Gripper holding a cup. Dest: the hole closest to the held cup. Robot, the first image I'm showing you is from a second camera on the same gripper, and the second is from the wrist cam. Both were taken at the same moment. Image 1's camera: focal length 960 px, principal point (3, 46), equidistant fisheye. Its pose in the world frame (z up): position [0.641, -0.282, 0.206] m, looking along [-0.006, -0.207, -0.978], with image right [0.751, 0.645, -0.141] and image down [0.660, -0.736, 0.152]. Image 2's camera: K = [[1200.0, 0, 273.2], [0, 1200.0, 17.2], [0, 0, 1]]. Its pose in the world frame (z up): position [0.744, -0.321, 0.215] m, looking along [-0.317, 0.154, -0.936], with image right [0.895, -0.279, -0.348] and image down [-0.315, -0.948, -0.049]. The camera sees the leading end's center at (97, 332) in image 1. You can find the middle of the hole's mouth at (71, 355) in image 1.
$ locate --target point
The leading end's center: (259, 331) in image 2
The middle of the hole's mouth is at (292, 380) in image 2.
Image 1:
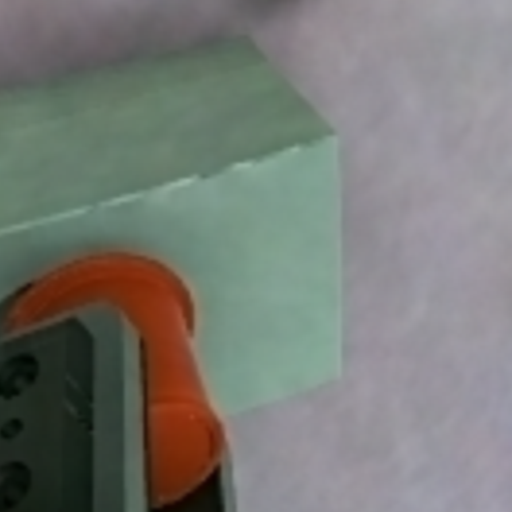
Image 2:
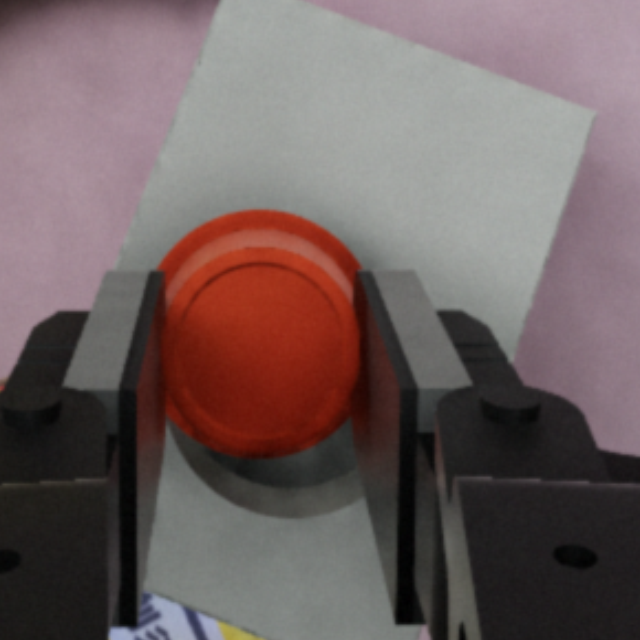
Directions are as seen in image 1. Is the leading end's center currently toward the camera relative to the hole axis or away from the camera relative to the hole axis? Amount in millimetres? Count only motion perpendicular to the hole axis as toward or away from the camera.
6.1 mm toward
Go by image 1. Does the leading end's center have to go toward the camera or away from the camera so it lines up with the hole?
Away
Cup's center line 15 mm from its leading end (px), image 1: (123, 395)
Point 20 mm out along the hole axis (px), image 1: (98, 441)
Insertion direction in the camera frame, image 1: [-0.15, -0.39, 0.91]
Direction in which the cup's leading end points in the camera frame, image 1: [-0.17, -0.38, 0.91]
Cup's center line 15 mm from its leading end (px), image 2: (260, 339)
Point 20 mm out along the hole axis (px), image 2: (296, 403)
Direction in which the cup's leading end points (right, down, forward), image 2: [-0.02, 0.19, 0.98]
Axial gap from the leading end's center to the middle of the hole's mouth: 3.4 mm
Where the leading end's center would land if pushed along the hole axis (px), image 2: (259, 328)
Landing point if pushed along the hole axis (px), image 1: (92, 319)
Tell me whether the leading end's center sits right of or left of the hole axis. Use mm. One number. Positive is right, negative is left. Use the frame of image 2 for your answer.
-4.3
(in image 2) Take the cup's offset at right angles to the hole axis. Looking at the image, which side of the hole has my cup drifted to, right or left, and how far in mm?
Left, 4.3 mm
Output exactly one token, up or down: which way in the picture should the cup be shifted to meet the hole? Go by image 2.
down
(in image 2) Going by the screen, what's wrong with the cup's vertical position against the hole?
It's high
